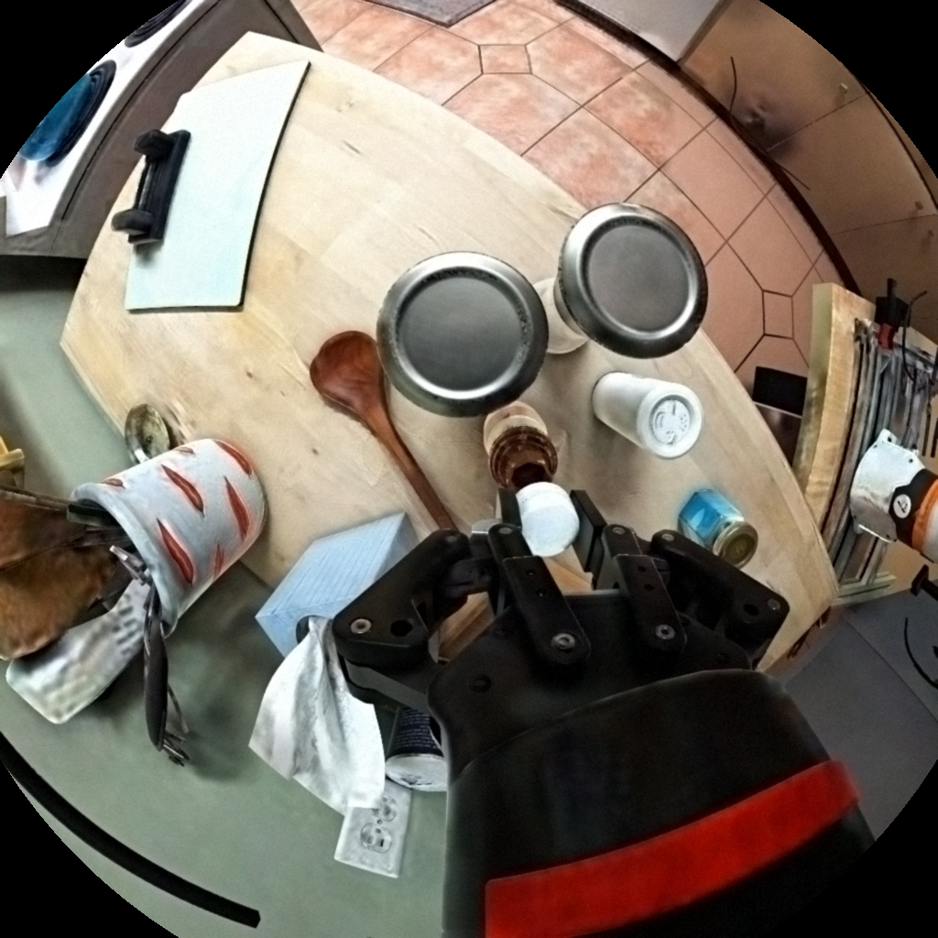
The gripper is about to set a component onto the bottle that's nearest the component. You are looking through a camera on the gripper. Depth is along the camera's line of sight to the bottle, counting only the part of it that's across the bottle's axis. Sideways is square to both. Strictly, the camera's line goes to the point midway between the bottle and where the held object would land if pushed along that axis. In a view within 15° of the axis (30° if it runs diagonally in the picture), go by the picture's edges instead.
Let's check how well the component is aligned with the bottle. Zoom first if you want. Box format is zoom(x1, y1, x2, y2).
zoom(430, 410, 570, 550)
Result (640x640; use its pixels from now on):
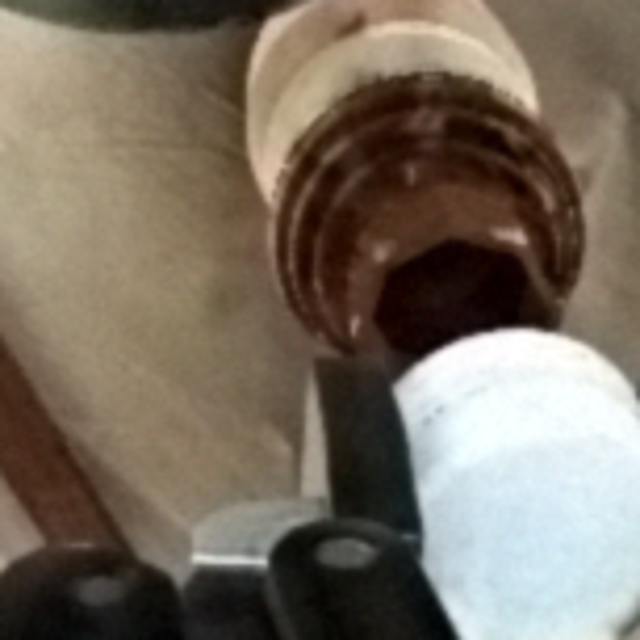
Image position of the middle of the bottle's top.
[458, 326]
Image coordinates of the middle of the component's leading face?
[505, 460]
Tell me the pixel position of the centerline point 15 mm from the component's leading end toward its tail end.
[532, 535]
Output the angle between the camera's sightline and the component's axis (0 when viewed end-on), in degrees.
30
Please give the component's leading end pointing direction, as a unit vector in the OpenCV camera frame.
[0.00, -0.37, 0.93]
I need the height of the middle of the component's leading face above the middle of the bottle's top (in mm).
26.8
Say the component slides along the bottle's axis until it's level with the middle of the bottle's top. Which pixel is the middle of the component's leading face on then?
[475, 366]
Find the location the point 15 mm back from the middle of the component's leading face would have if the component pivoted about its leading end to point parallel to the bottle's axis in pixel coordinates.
[526, 524]
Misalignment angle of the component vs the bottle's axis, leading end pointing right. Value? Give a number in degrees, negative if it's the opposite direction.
-1
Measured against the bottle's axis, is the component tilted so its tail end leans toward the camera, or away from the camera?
away
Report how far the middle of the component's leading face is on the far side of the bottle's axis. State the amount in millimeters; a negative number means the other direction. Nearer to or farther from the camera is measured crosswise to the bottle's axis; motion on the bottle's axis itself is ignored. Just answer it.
5.2
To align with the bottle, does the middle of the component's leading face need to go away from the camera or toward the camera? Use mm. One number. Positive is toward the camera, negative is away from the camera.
5.2
